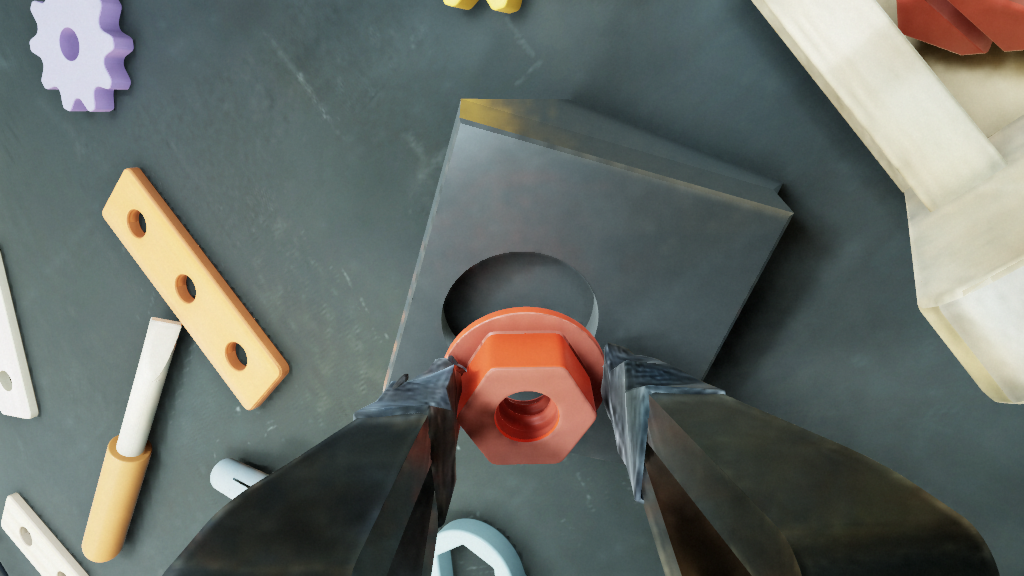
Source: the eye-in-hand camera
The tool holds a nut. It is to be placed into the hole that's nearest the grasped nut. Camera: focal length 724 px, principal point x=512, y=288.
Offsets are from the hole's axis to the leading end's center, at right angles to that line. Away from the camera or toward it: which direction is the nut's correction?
Away from the camera.

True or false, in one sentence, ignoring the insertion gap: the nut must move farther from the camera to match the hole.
True, it must move farther from the camera.

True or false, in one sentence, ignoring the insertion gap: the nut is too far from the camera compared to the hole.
False, it is not too far from the camera.
